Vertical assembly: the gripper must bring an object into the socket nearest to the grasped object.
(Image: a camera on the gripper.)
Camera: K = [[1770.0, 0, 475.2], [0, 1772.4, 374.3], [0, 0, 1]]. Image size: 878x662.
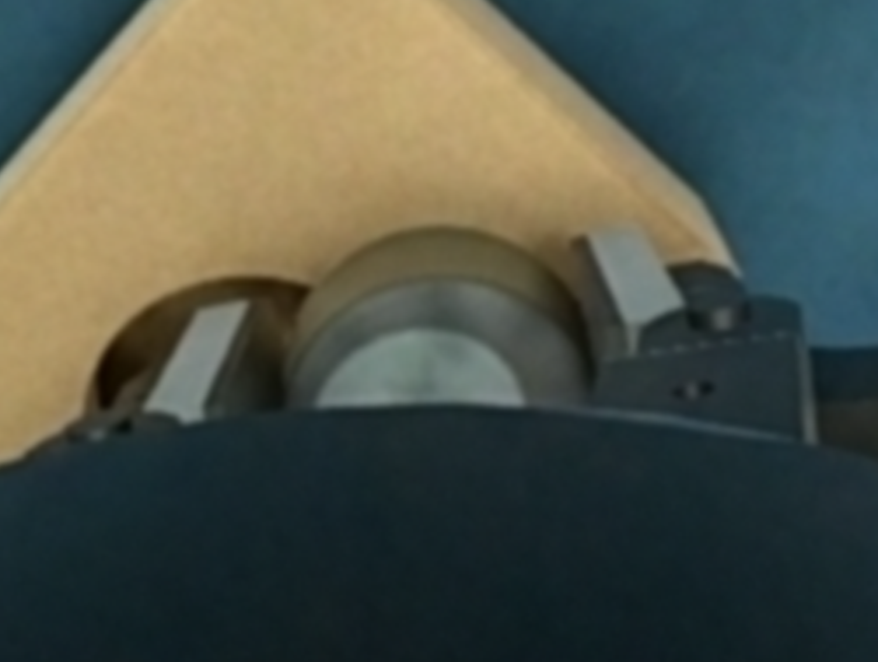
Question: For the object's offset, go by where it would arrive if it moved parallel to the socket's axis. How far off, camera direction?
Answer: 8.9 mm too close to the camera.
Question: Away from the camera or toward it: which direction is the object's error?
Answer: Toward the camera.
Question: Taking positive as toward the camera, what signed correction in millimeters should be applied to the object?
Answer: -8.9 mm
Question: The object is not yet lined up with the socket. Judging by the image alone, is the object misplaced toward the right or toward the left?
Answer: Toward the right
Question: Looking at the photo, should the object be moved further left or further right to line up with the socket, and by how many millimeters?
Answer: Further left, 18.8 mm
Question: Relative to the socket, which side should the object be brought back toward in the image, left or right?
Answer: Left
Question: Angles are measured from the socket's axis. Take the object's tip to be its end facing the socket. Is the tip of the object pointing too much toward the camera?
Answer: No
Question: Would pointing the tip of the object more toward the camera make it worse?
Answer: No
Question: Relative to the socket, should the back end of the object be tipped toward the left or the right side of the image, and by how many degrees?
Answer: Toward the right side, 2 degrees
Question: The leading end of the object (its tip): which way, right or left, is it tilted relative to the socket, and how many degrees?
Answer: Right, 2°
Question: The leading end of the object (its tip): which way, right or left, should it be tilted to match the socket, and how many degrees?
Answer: Left, 2°
